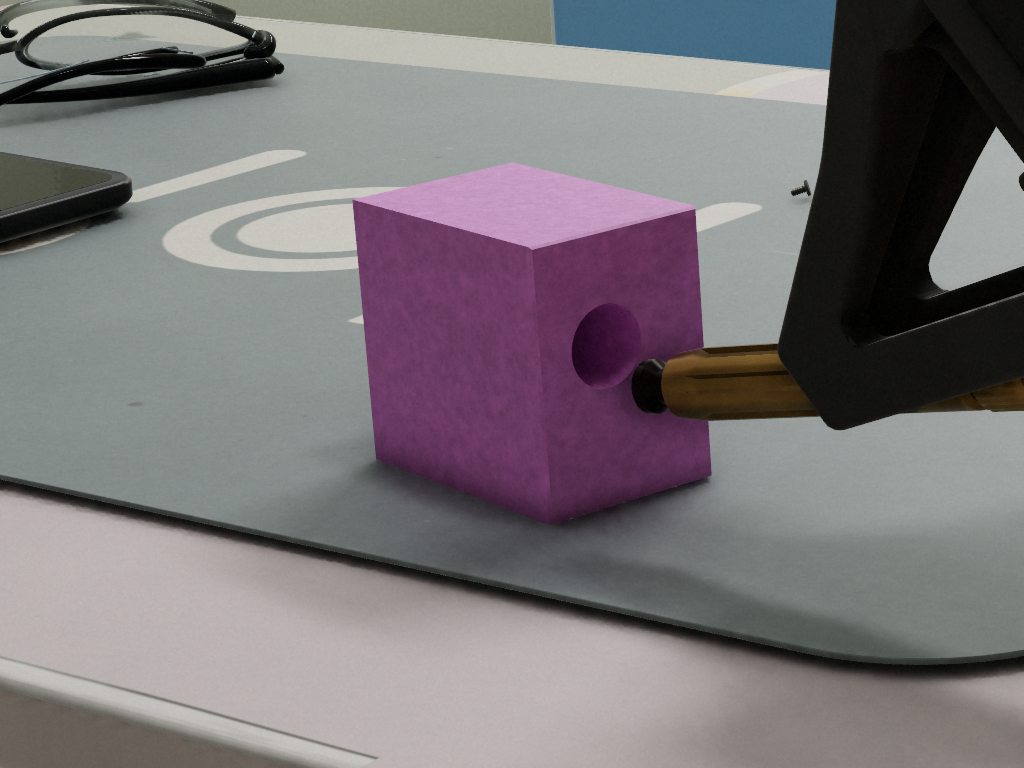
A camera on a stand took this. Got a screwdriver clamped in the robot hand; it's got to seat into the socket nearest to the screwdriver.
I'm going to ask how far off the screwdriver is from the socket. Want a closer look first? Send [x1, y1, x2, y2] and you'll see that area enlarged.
[510, 200, 890, 580]
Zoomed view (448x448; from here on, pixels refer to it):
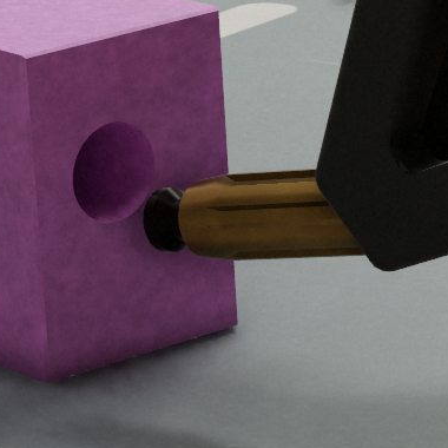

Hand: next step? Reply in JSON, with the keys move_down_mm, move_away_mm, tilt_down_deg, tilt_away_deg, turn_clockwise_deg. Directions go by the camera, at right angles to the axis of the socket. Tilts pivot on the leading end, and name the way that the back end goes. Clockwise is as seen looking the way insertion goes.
{"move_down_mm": -3.9, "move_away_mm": -2.8, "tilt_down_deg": 14, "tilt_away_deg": -5, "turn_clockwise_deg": 0}
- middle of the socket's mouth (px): (113, 172)
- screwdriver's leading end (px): (163, 220)
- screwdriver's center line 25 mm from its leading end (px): (315, 212)
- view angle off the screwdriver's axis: 46.5 degrees
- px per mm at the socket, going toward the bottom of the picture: 8.0
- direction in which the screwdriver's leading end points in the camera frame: [-0.69, 0.04, 0.72]
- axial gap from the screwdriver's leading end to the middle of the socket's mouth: 0.0087 m
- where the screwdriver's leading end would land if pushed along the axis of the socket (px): (121, 207)
